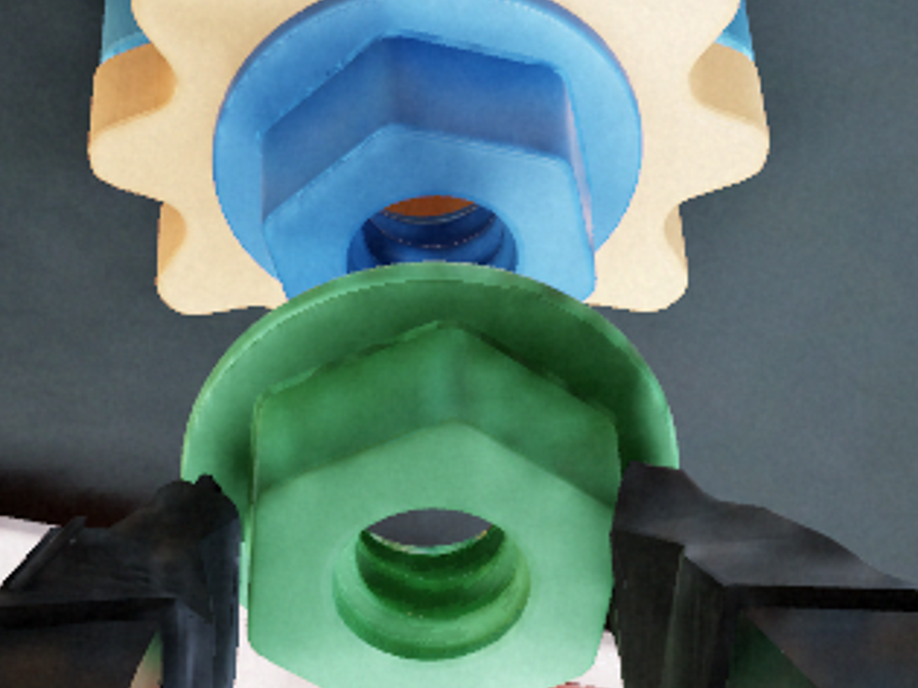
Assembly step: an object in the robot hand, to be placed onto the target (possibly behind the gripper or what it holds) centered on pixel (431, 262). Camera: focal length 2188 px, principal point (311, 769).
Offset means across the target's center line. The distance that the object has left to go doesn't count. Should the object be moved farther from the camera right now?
Yes
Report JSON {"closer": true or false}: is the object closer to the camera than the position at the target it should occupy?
{"closer": true}
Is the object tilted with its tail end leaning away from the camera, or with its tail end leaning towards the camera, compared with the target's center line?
towards
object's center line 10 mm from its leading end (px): (430, 563)
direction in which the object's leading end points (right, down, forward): [0.02, -0.71, 0.71]
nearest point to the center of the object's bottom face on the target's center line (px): (441, 496)
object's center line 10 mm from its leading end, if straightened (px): (432, 584)
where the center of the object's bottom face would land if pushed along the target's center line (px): (419, 236)
